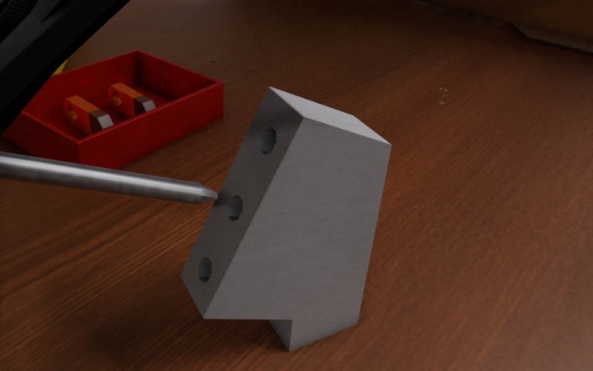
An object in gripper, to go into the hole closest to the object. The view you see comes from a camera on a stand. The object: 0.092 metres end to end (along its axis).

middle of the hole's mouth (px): (235, 208)
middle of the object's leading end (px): (216, 196)
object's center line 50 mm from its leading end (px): (58, 174)
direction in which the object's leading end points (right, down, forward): [0.76, 0.13, 0.64]
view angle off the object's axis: 58 degrees
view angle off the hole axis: 56 degrees
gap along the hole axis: 1.27 cm
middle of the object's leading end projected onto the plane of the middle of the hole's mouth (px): (247, 202)
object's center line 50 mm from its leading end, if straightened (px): (59, 169)
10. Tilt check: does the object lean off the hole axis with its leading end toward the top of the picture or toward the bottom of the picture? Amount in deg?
up, 1 degree
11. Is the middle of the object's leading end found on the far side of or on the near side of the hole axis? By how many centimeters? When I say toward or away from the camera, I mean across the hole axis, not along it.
near side, 0.71 cm
